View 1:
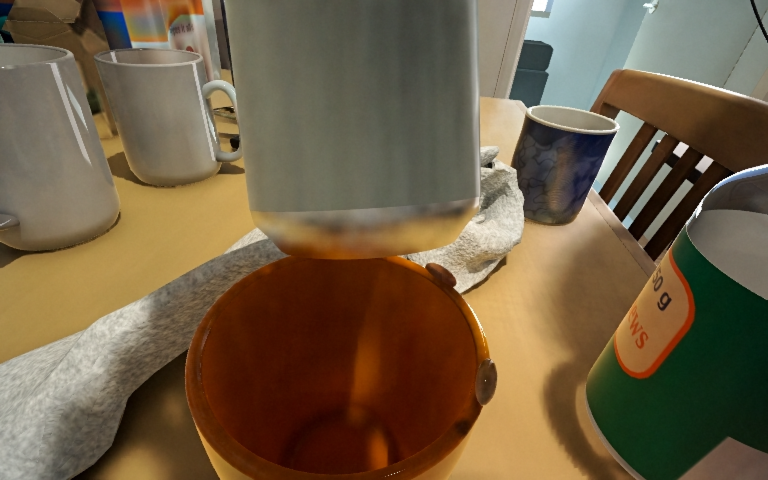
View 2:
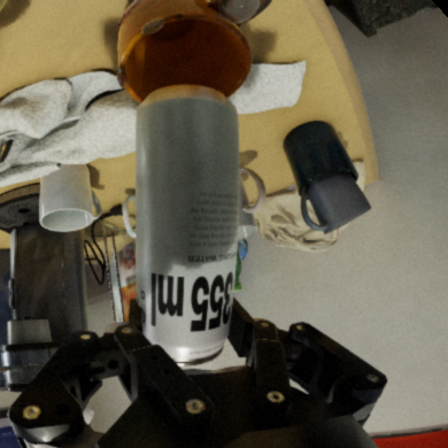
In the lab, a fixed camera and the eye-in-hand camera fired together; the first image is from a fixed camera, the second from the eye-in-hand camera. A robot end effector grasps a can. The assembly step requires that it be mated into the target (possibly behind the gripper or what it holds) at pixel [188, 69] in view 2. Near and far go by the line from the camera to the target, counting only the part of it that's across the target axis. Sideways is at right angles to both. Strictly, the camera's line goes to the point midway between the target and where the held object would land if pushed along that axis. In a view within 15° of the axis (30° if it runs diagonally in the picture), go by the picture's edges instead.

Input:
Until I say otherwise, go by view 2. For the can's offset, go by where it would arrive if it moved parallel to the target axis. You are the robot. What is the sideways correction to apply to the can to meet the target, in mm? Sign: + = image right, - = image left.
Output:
+7.5 mm

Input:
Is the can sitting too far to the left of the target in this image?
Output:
Yes

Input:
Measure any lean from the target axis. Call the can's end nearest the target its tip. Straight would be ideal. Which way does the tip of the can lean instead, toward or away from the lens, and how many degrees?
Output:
Toward the lens, 21°

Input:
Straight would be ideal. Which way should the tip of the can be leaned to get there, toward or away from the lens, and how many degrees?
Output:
Away from the lens, 21°

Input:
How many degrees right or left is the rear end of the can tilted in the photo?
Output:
16° left.

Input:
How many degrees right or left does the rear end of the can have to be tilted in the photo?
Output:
16° right.
